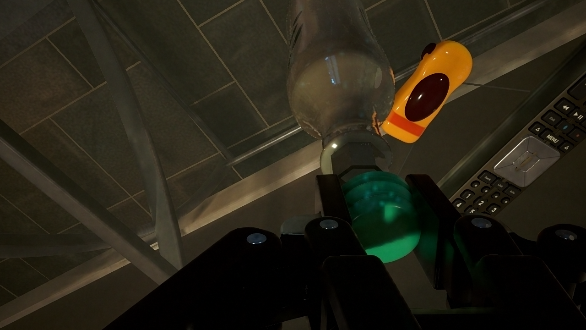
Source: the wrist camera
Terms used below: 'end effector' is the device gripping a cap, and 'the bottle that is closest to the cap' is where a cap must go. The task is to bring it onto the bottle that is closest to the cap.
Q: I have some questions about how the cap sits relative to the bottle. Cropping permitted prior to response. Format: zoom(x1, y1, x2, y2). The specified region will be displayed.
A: zoom(300, 130, 450, 280)
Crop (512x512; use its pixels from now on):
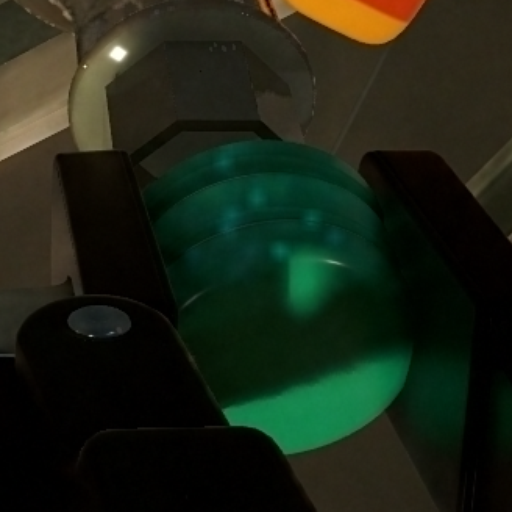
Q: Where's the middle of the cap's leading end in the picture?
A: [249, 243]
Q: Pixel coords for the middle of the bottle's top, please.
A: [209, 197]
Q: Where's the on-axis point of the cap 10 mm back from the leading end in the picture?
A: [265, 312]
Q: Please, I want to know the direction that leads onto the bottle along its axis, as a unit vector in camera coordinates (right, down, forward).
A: [-0.02, -0.60, 0.80]
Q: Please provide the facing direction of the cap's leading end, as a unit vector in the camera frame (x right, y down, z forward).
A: [-0.02, -0.58, 0.81]
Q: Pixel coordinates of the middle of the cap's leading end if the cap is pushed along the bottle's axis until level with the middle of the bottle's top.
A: [241, 205]
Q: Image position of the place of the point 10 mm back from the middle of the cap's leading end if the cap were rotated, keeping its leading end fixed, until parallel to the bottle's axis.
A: [265, 314]
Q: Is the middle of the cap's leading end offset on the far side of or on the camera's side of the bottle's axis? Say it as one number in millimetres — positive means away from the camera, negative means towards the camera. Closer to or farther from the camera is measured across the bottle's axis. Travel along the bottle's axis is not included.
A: 1.7
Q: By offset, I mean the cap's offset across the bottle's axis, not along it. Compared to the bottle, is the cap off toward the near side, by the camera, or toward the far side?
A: Toward the far side, 1.7 mm.
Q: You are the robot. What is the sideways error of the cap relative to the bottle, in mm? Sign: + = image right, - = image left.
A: +2.9 mm
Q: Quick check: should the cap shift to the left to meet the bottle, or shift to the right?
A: It should shift to the left.
